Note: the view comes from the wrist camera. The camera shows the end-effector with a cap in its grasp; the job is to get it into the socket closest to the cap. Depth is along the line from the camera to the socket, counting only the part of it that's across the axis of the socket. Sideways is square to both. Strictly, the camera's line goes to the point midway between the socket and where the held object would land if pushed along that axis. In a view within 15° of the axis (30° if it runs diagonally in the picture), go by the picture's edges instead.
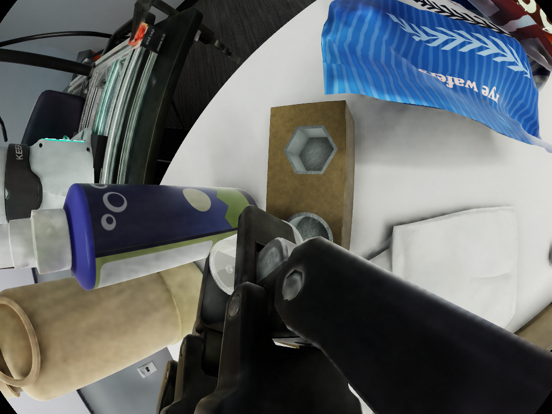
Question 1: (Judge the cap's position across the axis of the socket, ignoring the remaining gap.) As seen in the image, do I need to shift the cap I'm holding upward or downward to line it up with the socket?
downward

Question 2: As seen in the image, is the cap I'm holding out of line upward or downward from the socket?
upward

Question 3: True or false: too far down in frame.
False

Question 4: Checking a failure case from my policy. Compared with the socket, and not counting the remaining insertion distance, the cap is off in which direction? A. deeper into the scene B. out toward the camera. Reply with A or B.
A

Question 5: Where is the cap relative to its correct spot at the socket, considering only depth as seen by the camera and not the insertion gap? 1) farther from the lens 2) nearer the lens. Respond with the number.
1

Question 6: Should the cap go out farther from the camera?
No

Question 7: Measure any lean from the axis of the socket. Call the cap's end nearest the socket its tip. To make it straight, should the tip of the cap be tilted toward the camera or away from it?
The tip should be tilted 6° away from the camera.

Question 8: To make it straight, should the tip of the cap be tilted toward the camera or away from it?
The tip should be tilted 6° away from the camera.
